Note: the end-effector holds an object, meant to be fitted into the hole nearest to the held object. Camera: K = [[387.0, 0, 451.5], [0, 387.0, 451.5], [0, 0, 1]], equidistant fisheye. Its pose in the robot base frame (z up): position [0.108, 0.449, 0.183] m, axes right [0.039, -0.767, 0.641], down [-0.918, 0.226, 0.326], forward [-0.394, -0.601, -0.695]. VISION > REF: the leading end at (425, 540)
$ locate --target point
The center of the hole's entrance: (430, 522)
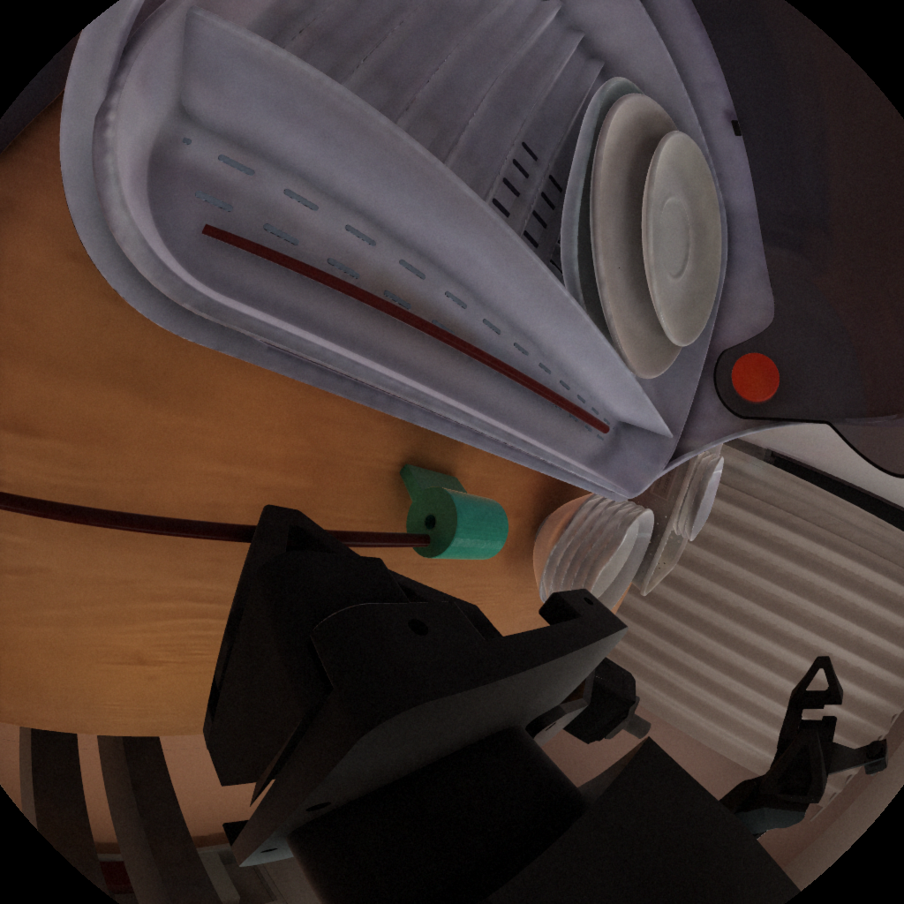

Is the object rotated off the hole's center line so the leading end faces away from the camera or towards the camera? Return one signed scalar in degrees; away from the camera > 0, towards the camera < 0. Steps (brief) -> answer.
If it were straight, the object would be seen about 46° from end-on
It's seen about 41° from end-on
Its tail end leans 46 - 41 = 5° towards the camera, so its leading end points away from the camera
So: +5

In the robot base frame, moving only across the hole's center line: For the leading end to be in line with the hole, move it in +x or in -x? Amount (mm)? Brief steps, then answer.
Move down in the image ≈ -8.9 mm, along [-0.82, 0.42, 0.39]
Move away from the camera ≈ 2.4 mm, along [-0.35, 0.18, -0.92]
x: -8.9 × -0.82 + 2.4 × -0.35 = 6.5 mm
So: +x, 6.5 mm

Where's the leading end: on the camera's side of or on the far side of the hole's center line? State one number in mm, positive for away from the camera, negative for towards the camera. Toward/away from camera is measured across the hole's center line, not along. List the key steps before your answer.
Leading end at (425, 540), hole at (430, 522)
Gap along the axis ≈ 4.3 mm
Pushed straight in, it lands at (431, 540)
Its miss has a component of 3.5 px towards the camera
Scale that way ≈ 1.47 px/mm
Offset = 3.5 / 1.47 = 2.4 mm
So: -2.4

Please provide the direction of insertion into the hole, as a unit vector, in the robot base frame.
[-0.46, -0.89, 0.00]

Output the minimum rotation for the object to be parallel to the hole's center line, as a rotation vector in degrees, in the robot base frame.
[-5, 2, -1]

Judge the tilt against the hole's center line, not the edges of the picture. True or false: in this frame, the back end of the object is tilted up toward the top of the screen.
False

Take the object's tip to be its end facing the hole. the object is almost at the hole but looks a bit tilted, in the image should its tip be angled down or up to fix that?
its tip should be angled down.

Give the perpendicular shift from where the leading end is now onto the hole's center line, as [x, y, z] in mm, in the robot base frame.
[6.5, -3.4, -5.7]
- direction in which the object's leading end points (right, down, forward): [0.61, 0.17, 0.77]
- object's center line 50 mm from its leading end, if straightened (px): (334, 530)
